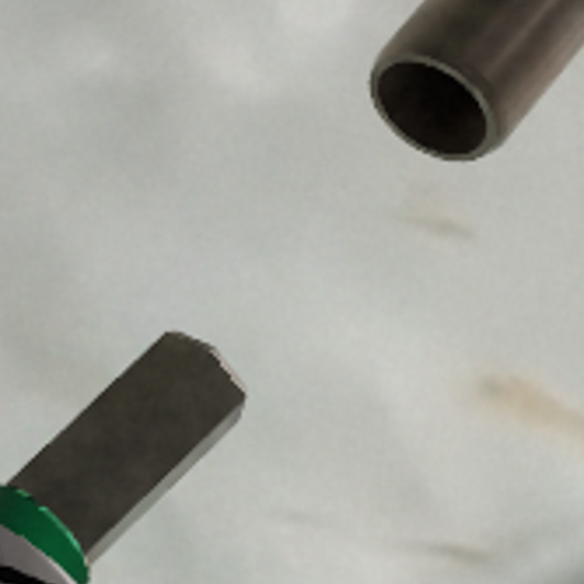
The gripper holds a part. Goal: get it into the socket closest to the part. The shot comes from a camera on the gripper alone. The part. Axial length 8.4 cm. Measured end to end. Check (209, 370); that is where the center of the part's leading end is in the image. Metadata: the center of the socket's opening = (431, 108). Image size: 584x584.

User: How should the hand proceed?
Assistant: Swing the part's back end 5 deg to the right and 4 deg toward the viewer, pivoting on its leading end. Shift the part 0.5 mm away from the viewer. Then slide it straight in.
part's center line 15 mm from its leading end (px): (74, 500)
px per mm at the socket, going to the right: 12.5
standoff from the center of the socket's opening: 31.1 mm
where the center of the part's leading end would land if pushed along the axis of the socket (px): (433, 105)
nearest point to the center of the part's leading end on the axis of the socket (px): (207, 373)
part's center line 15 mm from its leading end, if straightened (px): (91, 509)
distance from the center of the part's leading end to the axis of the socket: 0.5 mm
